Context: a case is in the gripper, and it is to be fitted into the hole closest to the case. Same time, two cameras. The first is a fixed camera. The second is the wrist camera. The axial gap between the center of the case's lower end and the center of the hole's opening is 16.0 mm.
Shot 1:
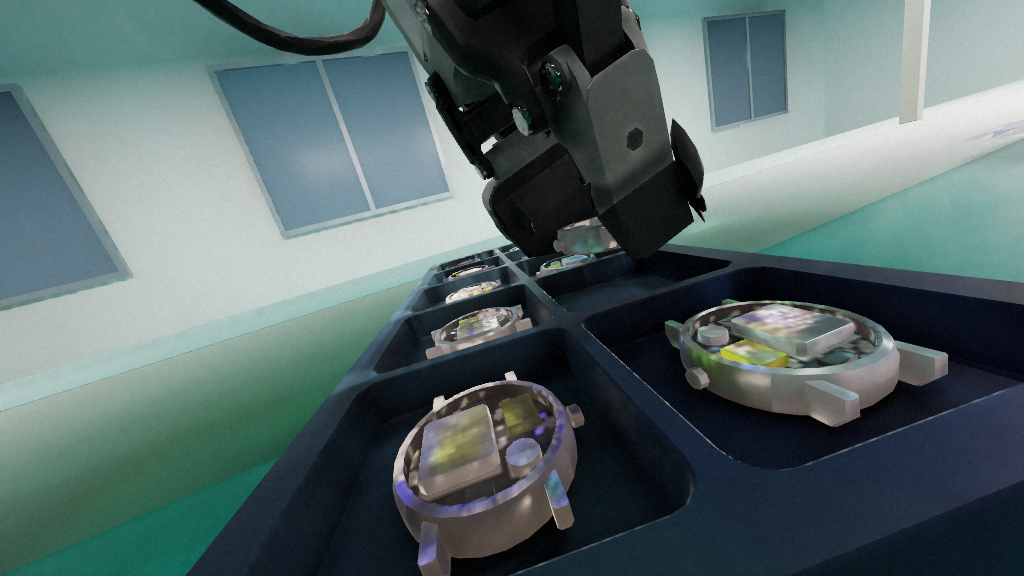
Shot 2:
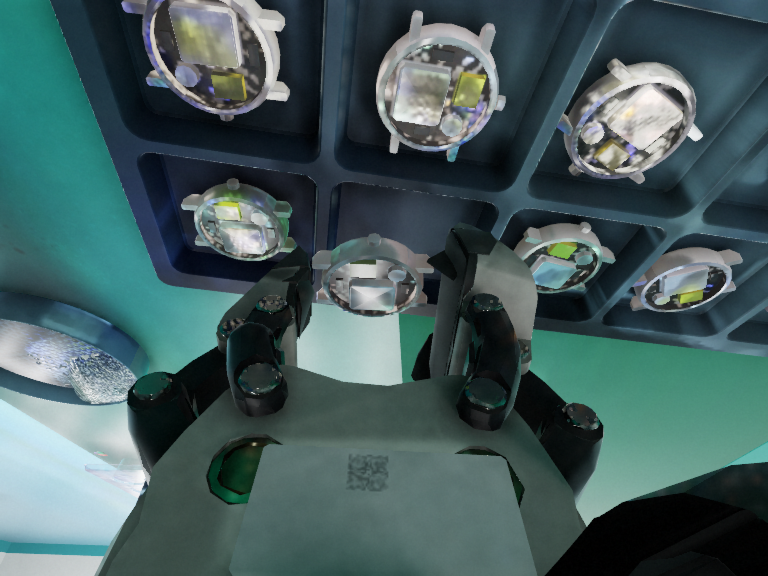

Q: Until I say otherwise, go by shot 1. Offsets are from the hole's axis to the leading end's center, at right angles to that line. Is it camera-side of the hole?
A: Yes.
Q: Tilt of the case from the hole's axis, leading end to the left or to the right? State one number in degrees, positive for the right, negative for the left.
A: +1
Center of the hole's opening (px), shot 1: (614, 273)
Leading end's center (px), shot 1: (609, 243)
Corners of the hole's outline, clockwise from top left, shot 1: (532, 280), (641, 247), (739, 262), (571, 315)
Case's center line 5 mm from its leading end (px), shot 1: (606, 230)
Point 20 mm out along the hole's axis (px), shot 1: (606, 228)
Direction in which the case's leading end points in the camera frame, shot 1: [0.26, 0.94, 0.22]
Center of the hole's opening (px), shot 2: (403, 252)
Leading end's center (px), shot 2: (373, 269)
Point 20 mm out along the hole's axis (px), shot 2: (402, 290)
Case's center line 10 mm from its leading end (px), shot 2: (372, 289)
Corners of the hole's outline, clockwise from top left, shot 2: (333, 179), (503, 204), (454, 306), (324, 290)
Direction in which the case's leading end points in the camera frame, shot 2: [0.01, -0.78, 0.63]
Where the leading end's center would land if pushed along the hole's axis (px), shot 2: (375, 238)
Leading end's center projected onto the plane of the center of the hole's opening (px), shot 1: (616, 282)
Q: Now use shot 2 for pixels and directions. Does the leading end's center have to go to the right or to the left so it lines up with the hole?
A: Right
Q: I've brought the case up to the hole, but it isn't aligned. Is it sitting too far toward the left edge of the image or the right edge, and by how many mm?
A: The left edge, 11.5 mm
